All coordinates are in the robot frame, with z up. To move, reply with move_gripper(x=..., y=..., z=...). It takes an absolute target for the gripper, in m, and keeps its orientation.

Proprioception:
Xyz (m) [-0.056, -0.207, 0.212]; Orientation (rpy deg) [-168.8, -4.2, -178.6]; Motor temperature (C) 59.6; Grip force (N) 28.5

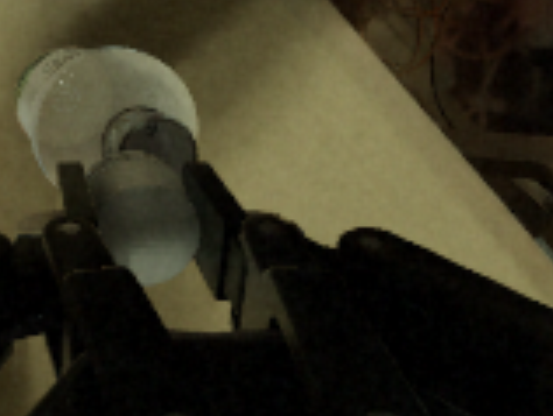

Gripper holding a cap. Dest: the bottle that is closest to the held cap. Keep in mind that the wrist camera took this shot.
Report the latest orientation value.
[-168.8, -4.2, -178.6]
